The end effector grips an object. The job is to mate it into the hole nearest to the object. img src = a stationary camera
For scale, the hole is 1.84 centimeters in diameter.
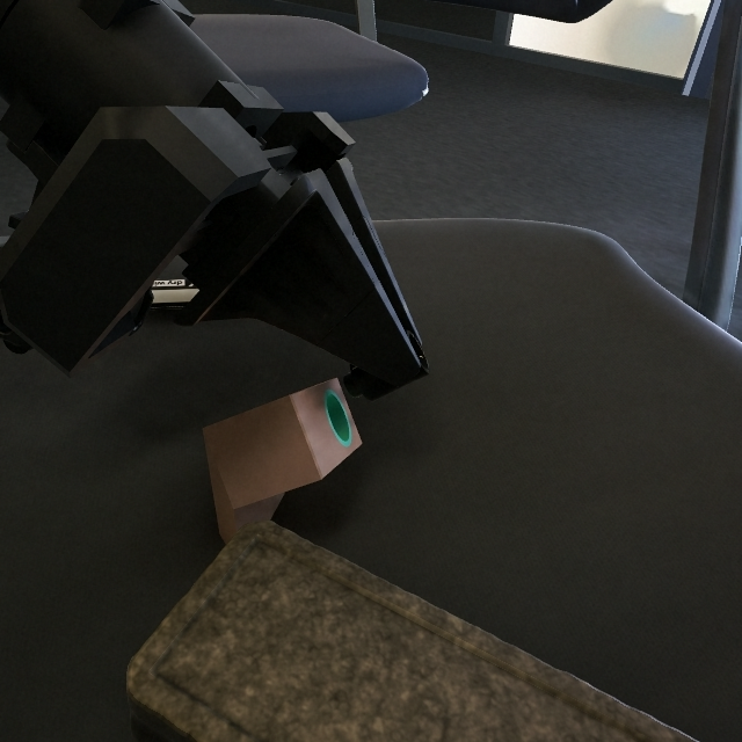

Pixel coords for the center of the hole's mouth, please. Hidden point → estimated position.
(338, 417)
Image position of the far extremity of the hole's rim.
(345, 414)
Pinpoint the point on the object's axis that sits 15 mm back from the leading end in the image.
(384, 369)
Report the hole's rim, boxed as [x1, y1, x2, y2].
[326, 394, 349, 441]
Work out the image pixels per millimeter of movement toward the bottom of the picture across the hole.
2.7
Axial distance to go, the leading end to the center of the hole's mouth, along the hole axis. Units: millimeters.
6.7 mm
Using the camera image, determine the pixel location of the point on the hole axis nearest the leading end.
(354, 411)
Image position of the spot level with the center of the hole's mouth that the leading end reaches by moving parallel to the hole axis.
(333, 393)
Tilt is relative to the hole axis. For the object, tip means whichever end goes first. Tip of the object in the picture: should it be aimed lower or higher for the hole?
higher
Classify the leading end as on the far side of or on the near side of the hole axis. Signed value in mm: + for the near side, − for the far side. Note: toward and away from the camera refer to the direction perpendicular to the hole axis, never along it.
-4.3
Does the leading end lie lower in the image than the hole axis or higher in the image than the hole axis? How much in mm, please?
9.2 mm higher
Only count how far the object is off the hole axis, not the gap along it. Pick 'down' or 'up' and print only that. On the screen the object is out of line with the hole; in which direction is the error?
up
